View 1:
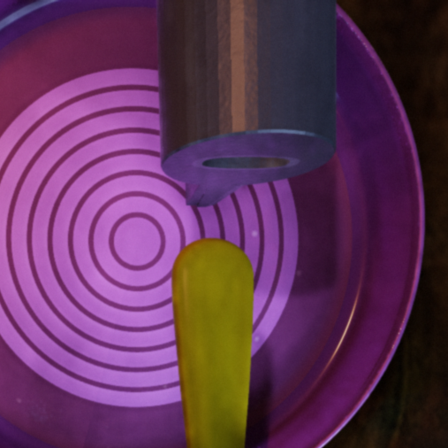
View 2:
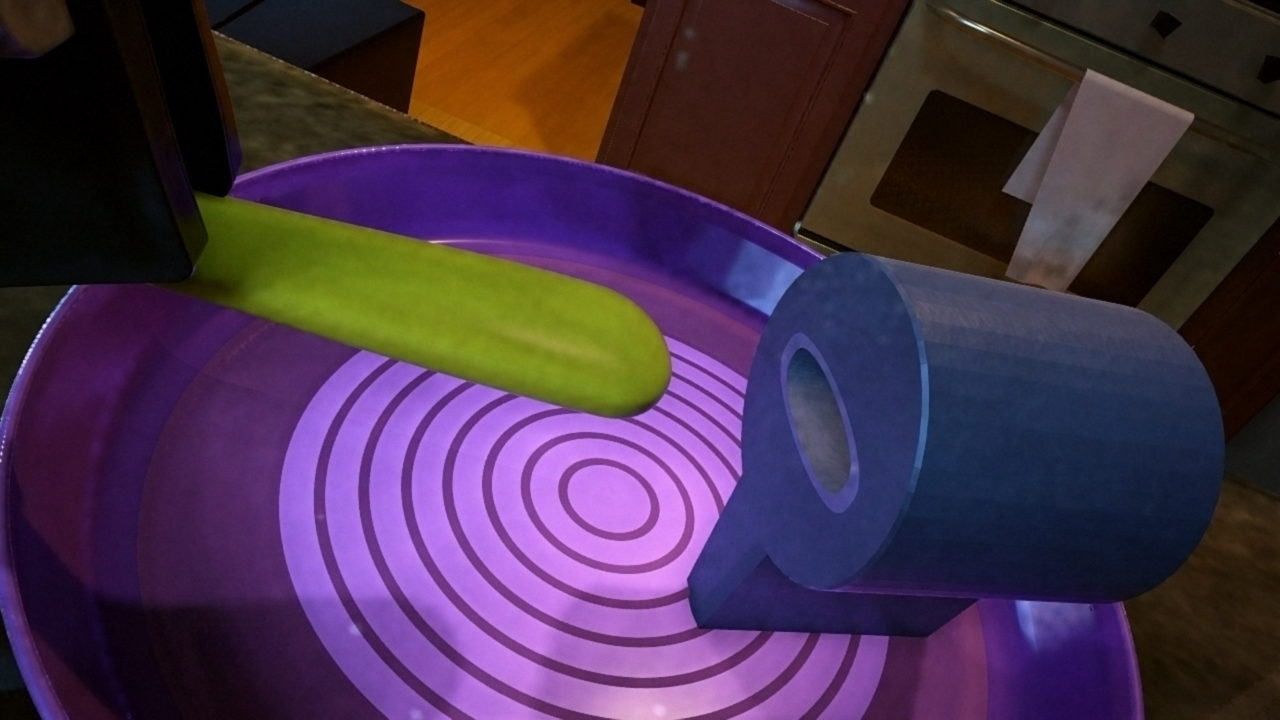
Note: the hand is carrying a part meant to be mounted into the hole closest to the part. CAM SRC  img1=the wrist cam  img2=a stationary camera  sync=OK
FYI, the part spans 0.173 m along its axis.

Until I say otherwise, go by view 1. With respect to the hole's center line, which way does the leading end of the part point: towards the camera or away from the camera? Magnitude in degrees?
Away, 7°
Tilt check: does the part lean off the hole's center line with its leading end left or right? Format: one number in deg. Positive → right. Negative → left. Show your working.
Leading end at (211, 238)
50 mm back along its center line: (213, 418)
If it were straight, that would be at (215, 418)
The difference has a component of 0.8 px left
At about 3.61 px/mm, that's 0.8 / 3.61 = 0.2 mm
Its tail end leans asin(0.2 / 50) = 0° that way
Answer: 0
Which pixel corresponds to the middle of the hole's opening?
(246, 162)
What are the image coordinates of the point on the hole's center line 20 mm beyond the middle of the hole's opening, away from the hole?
(247, 238)
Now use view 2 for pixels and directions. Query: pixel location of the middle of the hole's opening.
(816, 417)
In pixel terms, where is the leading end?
(668, 365)
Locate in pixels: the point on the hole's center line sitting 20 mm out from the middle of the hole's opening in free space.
(683, 400)
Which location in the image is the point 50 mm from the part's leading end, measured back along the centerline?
(297, 265)
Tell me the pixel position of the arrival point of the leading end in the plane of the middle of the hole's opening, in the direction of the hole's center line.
(790, 382)
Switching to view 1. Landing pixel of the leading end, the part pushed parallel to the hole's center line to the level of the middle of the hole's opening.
(210, 165)
